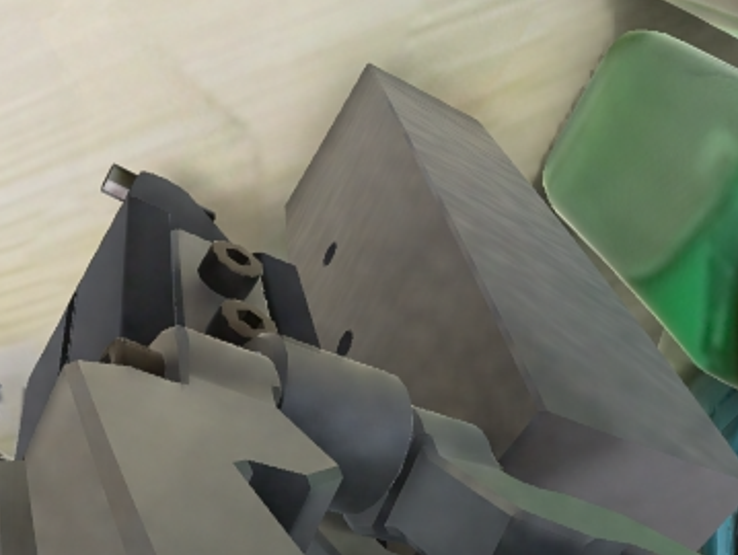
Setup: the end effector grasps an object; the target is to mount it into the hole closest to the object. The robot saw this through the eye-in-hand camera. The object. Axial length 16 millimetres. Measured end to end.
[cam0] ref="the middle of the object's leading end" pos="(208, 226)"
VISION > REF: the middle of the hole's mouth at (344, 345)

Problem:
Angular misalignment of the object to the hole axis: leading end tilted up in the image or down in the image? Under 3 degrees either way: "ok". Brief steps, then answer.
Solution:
Leading end at (208, 226)
10 mm back along its center line: (147, 196)
If it were straight, that would be at (146, 196)
The difference has a component of 0.6 px down in the image
At about 6.9 px/mm, that's 0.6 / 6.9 = 0.1 mm
Its tail end leans asin(0.1 / 10) = 1° that way, so its leading end points up in the image
So: ok
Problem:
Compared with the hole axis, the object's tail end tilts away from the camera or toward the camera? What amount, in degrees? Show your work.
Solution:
If it were straight, the object would be seen about 82° from end-on
It's seen about 78° from end-on
Its tail end leans 82 - 78 = 4° toward the camera, so its leading end points away from the camera
So: toward, 4 degrees
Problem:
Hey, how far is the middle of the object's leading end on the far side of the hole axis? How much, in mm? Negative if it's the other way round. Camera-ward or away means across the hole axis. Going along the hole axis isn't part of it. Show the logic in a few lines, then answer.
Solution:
Leading end at (208, 226), hole at (344, 345)
Gap along the axis ≈ 28.0 mm
Pushed straight in, it lands at (373, 303)
Its miss has a component of 8.9 px toward the camera
Scale that way ≈ 2.22 px/mm
Offset = 8.9 / 2.22 = 4.0 mm
So: -4.0
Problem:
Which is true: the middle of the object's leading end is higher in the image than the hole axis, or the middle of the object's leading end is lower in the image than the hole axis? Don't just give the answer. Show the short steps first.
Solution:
Leading end at (208, 226), hole at (344, 345)
Gap along the axis ≈ 28.0 mm
Pushed straight in, it lands at (373, 303)
Its miss has a component of 50.1 px up in the image
Scale that way ≈ 6.45 px/mm
Offset = 50.1 / 6.45 = 7.8 mm
So: higher
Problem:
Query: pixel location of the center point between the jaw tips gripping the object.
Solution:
(154, 184)
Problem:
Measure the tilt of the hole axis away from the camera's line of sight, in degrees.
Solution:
70 degrees
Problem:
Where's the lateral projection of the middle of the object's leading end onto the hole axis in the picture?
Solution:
(182, 272)
